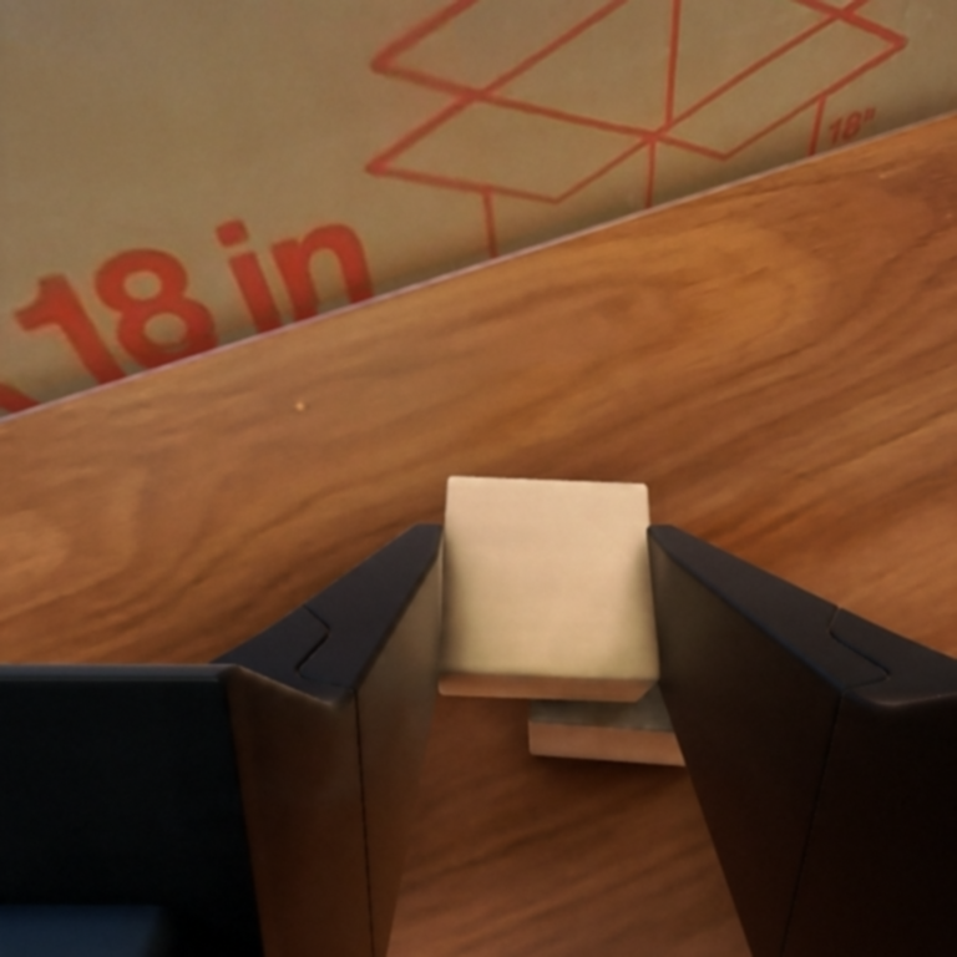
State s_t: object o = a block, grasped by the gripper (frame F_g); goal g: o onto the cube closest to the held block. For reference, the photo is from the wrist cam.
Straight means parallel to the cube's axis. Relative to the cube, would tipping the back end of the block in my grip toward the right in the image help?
No

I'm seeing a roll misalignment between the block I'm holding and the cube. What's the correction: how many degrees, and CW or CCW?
3° CW

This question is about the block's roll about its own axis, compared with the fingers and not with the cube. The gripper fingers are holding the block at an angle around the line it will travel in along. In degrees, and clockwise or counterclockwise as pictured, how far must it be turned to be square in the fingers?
2 degrees, counterclockwise

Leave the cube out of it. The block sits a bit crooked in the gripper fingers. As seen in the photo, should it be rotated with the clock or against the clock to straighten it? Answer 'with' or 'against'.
against
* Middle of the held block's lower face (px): (538, 605)
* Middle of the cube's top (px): (627, 631)
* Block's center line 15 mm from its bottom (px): (547, 572)
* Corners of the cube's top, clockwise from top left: (538, 537), (718, 549), (729, 739), (526, 721)
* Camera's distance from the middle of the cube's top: 12.1 cm
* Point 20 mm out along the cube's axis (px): (646, 585)
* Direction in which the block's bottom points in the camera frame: [-0.01, 0.45, 0.89]
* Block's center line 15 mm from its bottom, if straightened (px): (541, 569)
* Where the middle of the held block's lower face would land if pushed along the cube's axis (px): (538, 608)
